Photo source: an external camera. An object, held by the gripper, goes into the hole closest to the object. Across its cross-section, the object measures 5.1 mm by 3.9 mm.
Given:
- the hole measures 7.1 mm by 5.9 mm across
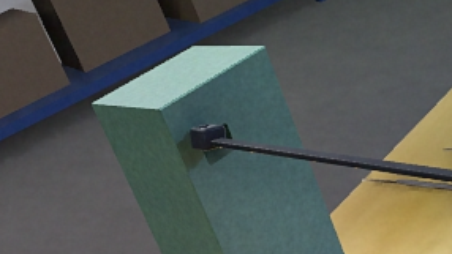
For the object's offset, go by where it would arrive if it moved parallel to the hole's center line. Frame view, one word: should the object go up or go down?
down
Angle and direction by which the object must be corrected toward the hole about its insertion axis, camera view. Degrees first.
17° counterclockwise
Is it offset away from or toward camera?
Toward
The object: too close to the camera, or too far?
Too close
